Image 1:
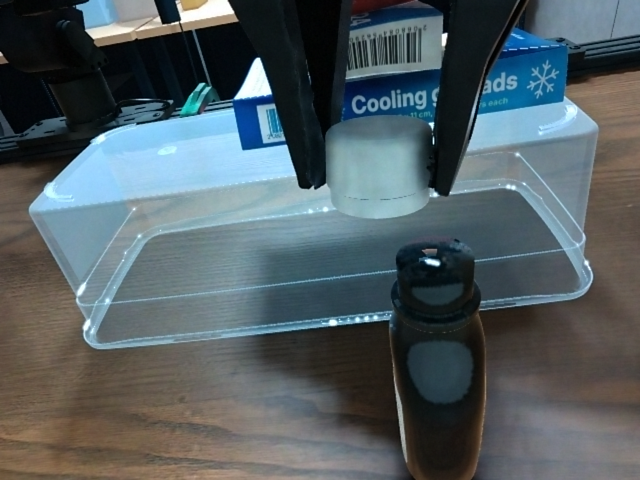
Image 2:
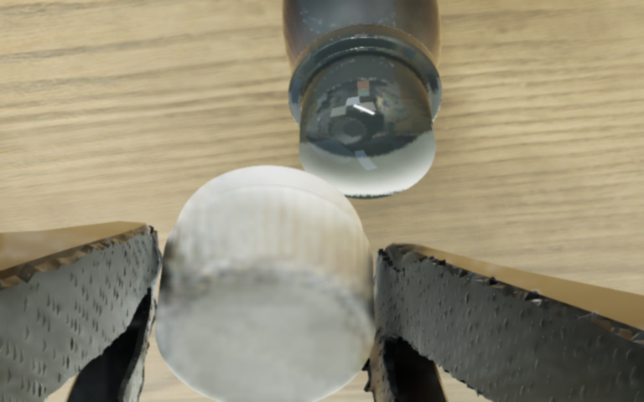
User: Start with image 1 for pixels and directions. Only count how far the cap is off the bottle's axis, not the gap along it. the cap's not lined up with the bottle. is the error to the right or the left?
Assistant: to the left

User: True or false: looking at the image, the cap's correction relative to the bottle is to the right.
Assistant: True

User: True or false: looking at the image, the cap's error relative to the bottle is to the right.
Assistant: False

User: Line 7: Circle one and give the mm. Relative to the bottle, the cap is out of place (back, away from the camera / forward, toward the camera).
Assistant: Back, away from the camera, 2 mm

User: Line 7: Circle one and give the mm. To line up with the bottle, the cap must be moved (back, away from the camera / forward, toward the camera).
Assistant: Forward, toward the camera, 2 mm

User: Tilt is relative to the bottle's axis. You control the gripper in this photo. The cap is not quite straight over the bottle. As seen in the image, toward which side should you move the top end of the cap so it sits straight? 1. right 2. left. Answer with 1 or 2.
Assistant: 2

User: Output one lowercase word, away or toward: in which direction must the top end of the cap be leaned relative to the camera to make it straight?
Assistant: toward

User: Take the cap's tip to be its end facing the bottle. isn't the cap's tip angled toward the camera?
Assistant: yes
